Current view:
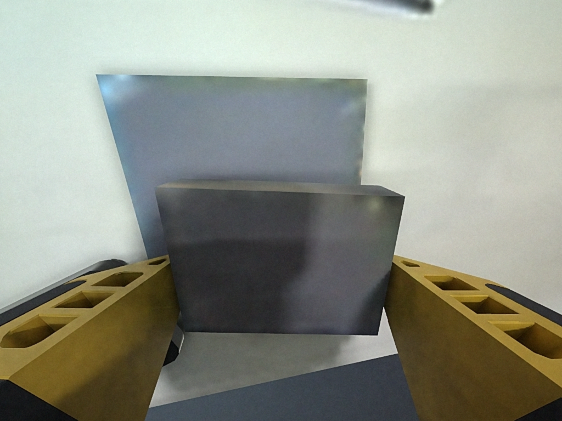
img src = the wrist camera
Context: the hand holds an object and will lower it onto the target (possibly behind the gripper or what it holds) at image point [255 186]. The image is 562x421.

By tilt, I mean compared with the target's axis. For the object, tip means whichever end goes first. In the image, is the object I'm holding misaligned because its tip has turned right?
Yes
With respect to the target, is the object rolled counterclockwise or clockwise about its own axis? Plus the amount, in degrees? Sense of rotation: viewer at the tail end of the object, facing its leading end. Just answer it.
clockwise, 3.5 degrees
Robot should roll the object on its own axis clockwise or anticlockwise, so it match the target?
anticlockwise
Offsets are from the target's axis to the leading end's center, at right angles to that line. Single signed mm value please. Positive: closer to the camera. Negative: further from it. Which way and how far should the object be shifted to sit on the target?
31.5
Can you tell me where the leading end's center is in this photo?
(280, 247)
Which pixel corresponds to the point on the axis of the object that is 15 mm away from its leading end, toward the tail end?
(280, 264)
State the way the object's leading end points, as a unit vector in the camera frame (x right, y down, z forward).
[0.01, -0.32, 0.95]
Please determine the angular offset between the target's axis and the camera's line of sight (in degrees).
9.5 degrees
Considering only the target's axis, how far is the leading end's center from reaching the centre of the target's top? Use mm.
Can't tell exactly from nearly end-on: roughly 7 to 19 mm. A look from the side would settle it.
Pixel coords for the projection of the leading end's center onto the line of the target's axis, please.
(257, 190)
